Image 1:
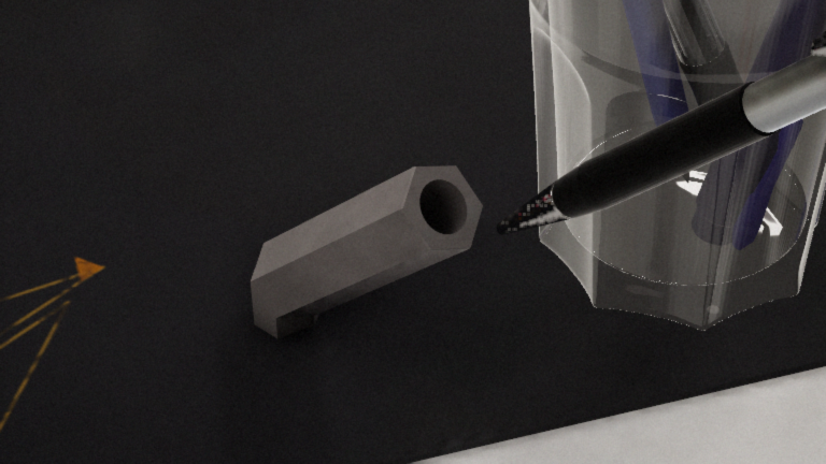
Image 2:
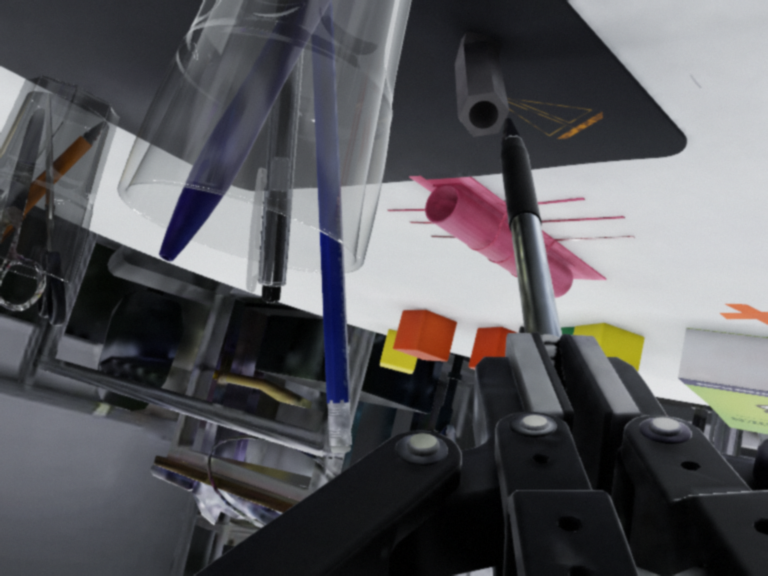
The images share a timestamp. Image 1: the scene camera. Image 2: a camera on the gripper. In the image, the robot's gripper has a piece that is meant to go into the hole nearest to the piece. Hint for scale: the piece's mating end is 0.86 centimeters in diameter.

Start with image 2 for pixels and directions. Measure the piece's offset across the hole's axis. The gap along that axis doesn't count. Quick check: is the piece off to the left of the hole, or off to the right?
It's off to the right.
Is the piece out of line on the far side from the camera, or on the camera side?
On the camera side, 3.2 mm.
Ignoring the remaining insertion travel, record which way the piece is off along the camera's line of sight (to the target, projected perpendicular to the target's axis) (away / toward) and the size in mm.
Toward, 3.2 mm
